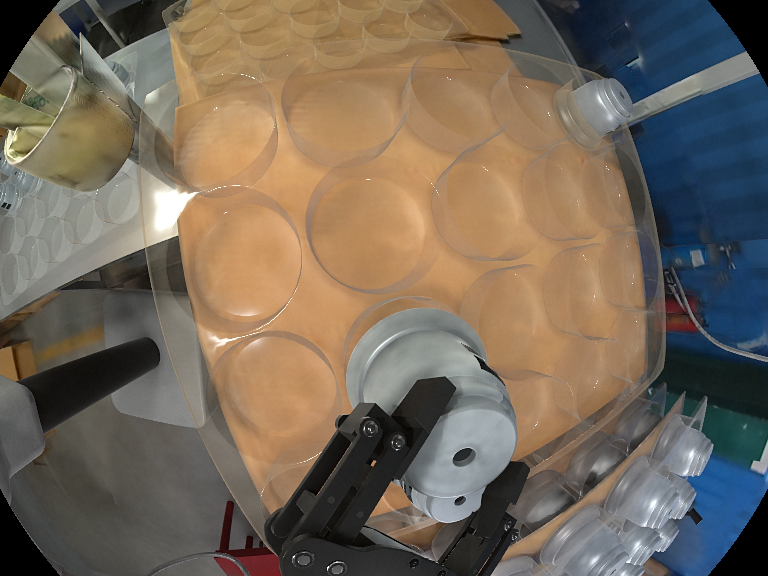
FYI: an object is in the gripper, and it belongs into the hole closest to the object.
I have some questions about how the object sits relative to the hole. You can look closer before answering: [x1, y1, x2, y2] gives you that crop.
[300, 260, 570, 530]
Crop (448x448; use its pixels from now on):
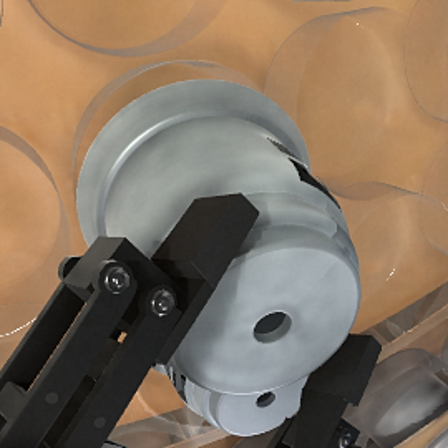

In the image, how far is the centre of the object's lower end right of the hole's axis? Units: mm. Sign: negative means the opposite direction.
-6

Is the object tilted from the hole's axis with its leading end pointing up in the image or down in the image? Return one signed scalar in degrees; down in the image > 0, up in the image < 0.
-6

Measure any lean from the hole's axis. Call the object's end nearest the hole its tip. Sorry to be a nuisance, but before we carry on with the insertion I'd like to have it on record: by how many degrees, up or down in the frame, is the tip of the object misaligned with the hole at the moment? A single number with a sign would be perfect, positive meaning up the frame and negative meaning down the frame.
+6°

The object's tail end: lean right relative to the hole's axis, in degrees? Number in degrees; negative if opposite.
-6

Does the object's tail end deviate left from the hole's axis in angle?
Yes

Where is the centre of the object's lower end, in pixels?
[197, 196]

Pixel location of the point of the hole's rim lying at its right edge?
[292, 166]

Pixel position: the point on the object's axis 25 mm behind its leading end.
[214, 225]

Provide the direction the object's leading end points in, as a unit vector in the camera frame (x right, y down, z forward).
[-0.11, -0.12, 0.99]

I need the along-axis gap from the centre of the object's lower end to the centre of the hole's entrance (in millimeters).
27

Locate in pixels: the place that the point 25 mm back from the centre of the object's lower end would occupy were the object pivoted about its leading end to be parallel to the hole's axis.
[221, 218]
